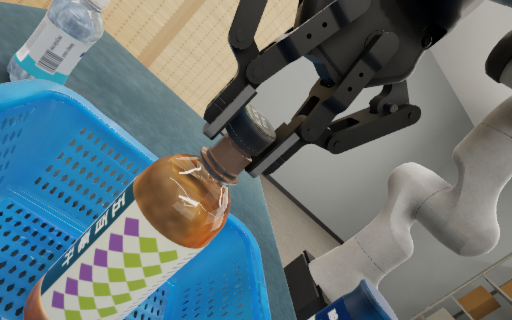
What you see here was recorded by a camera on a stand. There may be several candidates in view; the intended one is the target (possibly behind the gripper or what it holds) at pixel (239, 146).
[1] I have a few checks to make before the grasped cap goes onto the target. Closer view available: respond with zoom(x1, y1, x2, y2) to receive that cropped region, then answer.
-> zoom(190, 100, 290, 200)
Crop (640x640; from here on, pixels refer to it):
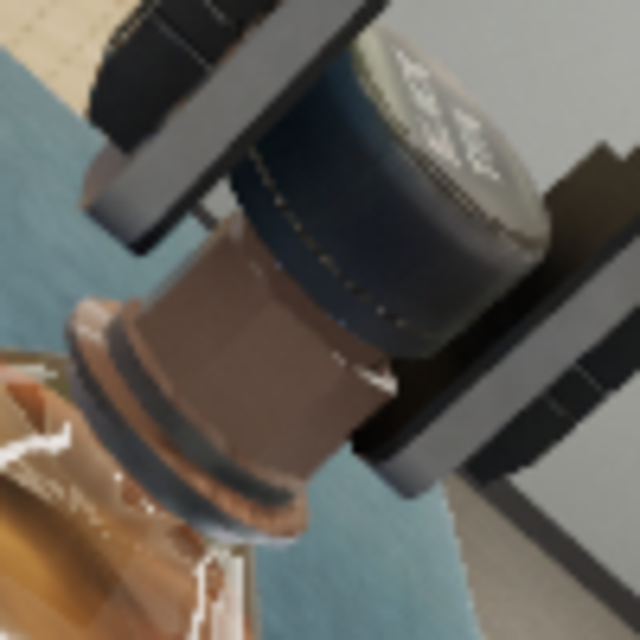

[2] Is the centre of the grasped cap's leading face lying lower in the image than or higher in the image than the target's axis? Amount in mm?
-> 3.4 mm higher

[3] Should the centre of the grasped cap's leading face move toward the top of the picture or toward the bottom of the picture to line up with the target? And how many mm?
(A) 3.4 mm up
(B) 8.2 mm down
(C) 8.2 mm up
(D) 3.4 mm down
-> D

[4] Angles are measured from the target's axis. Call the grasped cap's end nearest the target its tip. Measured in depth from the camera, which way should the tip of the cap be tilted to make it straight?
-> Toward the camera

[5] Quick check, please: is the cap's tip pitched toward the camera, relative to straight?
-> No

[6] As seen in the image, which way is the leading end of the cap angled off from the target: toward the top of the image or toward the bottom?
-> top

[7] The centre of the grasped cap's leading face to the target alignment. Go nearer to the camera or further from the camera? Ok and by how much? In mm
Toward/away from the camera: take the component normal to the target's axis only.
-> Can't tell exactly from this view: probably between 2.0 mm nearer and 11.0 mm further. A closer look or another angle would help.

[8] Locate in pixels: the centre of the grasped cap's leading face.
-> (331, 236)

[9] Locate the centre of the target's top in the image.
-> (316, 299)

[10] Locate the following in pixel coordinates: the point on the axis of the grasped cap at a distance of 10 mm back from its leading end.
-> (406, 171)

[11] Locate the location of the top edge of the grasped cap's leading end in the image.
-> (228, 118)

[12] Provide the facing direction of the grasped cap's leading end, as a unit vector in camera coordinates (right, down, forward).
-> [-0.72, 0.58, 0.37]

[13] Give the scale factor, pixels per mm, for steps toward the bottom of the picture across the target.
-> 10.2

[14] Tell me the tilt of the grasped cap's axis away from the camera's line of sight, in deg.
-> 69

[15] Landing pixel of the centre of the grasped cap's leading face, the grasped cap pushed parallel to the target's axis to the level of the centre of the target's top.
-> (290, 276)
